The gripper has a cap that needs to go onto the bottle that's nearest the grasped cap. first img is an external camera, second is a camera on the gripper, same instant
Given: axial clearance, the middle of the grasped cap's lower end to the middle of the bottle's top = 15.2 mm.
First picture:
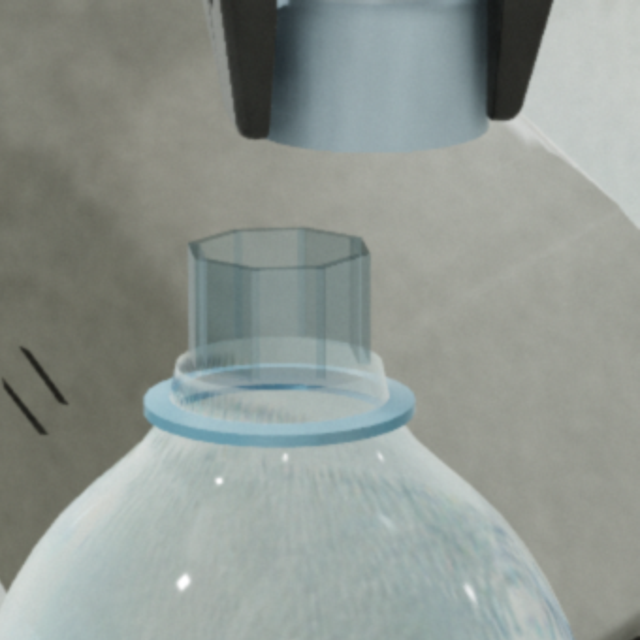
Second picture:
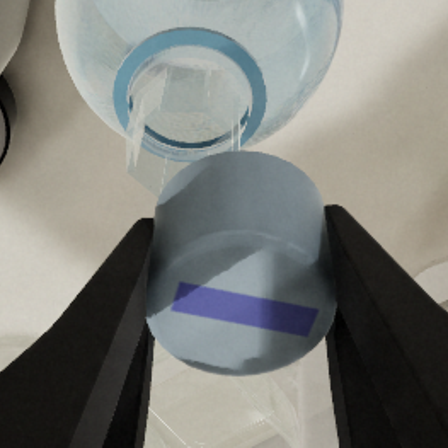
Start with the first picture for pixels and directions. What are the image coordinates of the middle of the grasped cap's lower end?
(368, 125)
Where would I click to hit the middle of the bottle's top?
(278, 248)
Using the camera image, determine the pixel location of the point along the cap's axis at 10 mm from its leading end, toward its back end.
(369, 43)
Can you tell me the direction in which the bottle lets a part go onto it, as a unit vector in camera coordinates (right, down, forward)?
[0.02, 0.96, 0.26]
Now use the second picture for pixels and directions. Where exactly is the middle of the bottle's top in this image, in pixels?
(183, 154)
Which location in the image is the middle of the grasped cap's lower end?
(240, 221)
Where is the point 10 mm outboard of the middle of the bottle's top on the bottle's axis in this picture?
(178, 190)
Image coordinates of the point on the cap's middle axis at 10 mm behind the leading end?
(240, 270)
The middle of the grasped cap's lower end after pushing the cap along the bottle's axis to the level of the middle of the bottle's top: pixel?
(240, 163)
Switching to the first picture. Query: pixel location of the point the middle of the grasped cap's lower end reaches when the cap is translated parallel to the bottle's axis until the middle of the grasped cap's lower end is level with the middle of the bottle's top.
(368, 248)
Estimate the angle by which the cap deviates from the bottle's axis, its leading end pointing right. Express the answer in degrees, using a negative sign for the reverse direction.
0
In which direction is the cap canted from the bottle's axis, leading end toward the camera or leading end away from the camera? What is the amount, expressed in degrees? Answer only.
1 degree away
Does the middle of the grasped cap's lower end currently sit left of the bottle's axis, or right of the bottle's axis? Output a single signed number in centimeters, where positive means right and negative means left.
1.1
